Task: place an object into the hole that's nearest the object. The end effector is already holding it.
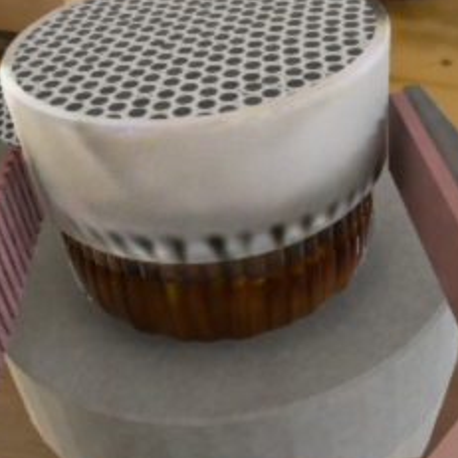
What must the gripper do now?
Shift the object 8.3 mm away from the camera. Then slide it straight in.
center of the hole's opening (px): (221, 220)
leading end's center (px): (221, 232)
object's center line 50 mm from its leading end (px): (195, 56)
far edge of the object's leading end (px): (209, 155)
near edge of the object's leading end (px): (239, 344)
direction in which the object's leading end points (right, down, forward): [0.11, 0.83, 0.54]
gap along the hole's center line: 2.5 mm
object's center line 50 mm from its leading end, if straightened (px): (192, 54)
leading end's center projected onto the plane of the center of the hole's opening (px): (222, 239)
